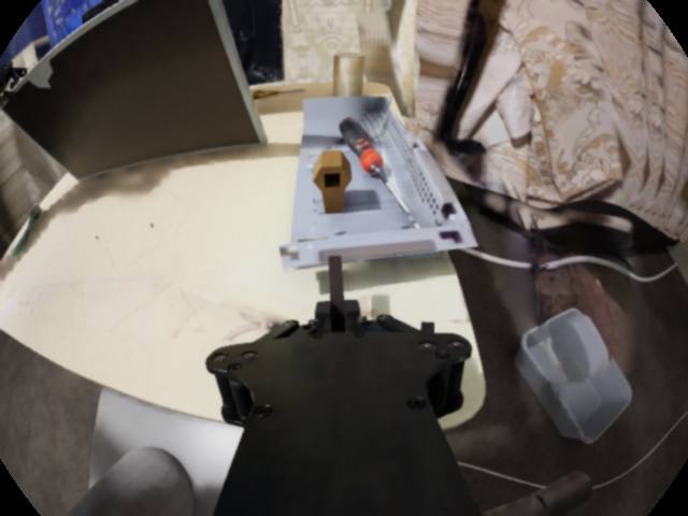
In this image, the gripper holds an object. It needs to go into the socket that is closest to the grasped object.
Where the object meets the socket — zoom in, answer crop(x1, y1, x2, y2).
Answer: crop(240, 140, 430, 330)
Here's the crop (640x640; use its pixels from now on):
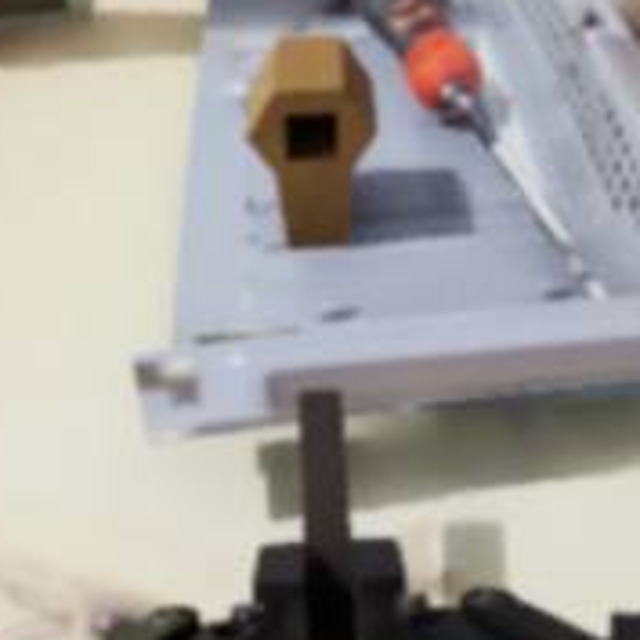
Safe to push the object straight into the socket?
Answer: No. Tilt the object's back end 9° nearer to the camera, pivoting on its leading end. Move the object 0.0018 m further from the camera. Then slide it straight in.
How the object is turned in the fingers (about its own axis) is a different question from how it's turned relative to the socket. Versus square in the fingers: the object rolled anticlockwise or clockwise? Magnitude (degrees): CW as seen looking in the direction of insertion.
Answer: Can't tell exactly from this view: somewhere between 18° clockwise and 12° anticlockwise. A closer look or another angle would help.
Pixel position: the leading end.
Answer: (320, 401)
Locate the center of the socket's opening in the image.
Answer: (311, 137)
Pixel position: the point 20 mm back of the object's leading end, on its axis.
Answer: (324, 502)
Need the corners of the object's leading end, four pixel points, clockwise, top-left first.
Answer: (297, 391), (340, 388), (342, 412), (301, 414)
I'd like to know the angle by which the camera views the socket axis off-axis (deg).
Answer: 35
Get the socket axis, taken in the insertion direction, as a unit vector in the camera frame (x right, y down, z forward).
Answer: [-0.03, -0.78, 0.63]
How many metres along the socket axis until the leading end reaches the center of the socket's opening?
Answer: 0.0862 m
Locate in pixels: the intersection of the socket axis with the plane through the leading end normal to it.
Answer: (310, 408)
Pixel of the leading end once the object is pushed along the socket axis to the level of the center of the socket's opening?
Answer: (318, 131)
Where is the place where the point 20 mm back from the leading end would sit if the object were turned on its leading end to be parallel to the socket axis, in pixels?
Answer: (321, 493)
